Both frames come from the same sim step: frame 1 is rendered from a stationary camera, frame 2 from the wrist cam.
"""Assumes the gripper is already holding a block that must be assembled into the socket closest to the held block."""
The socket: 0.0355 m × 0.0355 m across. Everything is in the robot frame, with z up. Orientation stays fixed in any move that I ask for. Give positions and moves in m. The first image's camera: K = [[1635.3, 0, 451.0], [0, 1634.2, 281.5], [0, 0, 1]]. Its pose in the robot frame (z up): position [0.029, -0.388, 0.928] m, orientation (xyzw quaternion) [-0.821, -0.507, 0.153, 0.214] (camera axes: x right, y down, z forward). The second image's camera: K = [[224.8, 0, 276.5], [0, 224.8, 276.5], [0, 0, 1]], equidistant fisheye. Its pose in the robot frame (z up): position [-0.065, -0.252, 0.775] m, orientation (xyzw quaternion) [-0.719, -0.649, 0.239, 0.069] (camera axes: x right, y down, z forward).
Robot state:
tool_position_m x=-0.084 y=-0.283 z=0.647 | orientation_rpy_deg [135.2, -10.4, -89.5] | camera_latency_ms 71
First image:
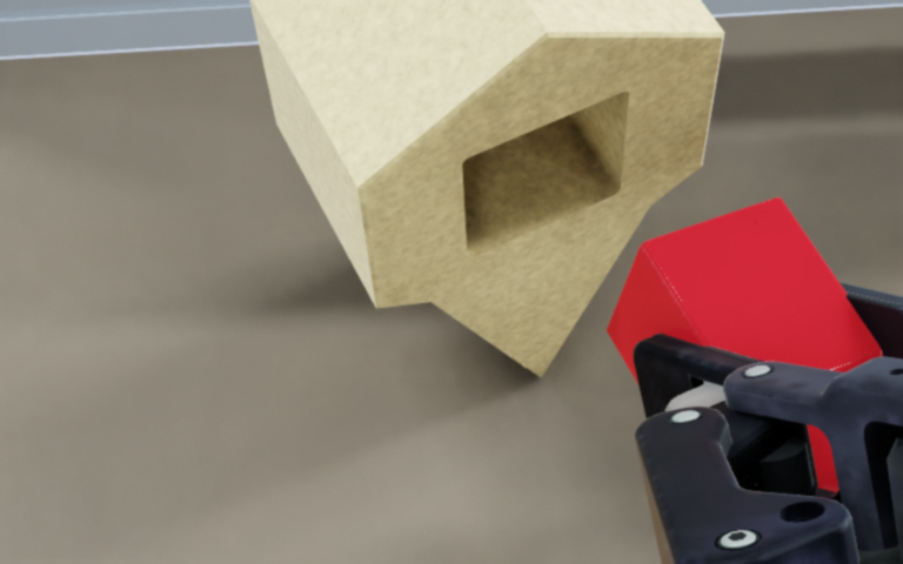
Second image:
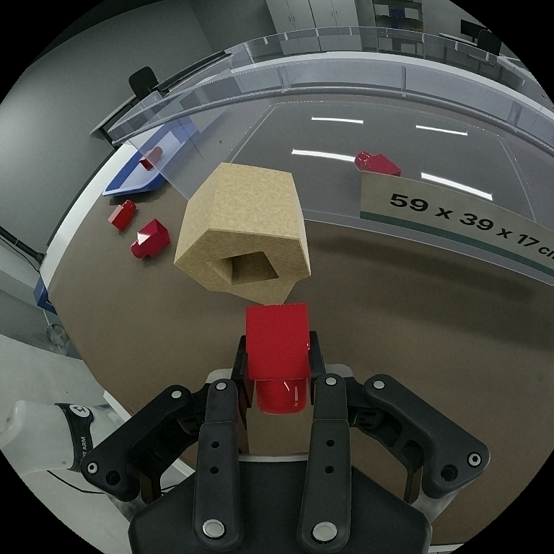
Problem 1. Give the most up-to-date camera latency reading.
71 ms

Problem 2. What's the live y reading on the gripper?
-0.283 m

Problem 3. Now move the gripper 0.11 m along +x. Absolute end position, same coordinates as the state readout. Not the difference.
x=0.026 y=-0.283 z=0.647
